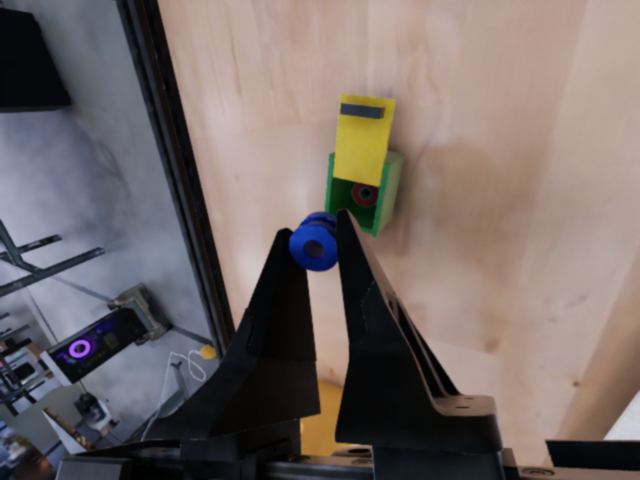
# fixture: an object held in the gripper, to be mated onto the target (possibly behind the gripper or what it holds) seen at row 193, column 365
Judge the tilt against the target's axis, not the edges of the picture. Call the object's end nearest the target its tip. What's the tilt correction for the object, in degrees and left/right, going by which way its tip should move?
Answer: 11° right
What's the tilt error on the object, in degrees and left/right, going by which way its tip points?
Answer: 11° left
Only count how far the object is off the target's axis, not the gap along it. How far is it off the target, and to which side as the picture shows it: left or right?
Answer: 6 mm to the right
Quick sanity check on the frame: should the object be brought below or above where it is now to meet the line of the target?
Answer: Below
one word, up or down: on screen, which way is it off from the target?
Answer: up
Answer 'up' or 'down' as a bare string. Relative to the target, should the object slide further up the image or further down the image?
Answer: down
